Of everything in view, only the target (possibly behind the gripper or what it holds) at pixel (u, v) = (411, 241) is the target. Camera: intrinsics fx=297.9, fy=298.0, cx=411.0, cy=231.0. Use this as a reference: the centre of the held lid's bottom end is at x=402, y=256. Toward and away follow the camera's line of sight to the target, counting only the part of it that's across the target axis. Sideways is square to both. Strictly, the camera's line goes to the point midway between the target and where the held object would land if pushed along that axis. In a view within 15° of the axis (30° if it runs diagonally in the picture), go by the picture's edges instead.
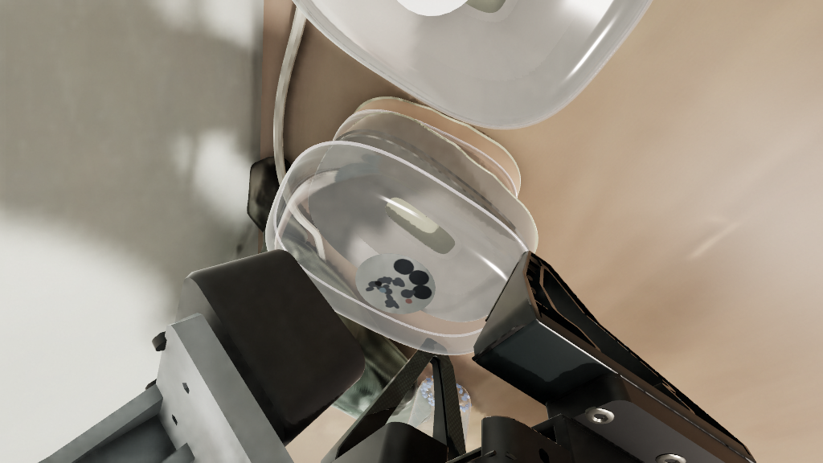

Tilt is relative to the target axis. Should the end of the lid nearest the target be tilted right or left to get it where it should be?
right
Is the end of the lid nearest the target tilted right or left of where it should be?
left
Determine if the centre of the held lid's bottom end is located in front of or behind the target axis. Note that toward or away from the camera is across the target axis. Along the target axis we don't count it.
In front
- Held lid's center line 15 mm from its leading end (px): x=397, y=275
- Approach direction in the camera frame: [0.29, -0.52, 0.81]
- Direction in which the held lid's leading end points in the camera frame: [0.14, -0.55, 0.83]
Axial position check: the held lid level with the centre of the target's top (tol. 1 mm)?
No
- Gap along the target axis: 17.0 mm
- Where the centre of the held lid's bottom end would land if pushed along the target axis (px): x=411, y=239
